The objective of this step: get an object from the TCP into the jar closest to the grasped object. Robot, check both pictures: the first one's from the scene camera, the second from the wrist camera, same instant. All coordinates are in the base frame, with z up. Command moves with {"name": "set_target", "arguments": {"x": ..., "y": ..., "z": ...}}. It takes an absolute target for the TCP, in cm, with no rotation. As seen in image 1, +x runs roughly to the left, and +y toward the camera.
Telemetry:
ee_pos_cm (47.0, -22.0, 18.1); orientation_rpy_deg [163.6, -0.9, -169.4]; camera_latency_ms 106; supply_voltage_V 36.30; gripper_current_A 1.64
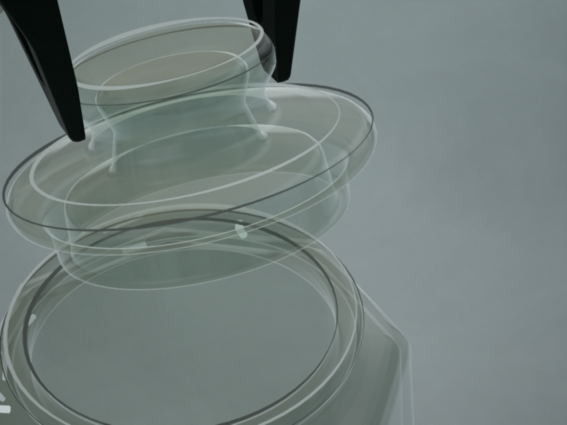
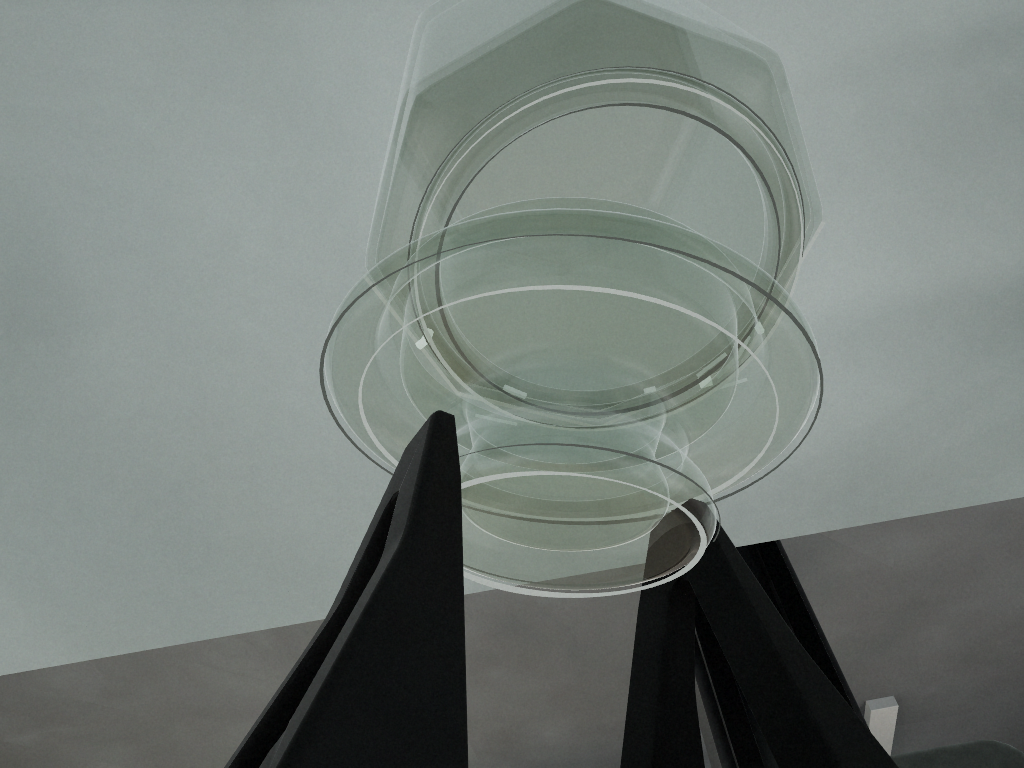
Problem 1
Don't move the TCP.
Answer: {"name": "set_target", "arguments": {"x": 47.0, "y": -22.0, "z": 18.1}}
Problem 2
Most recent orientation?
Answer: [163.6, -0.9, -169.4]
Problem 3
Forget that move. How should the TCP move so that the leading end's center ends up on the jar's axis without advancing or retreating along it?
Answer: {"name": "set_target", "arguments": {"x": 47.9, "y": -21.2, "z": 18.1}}
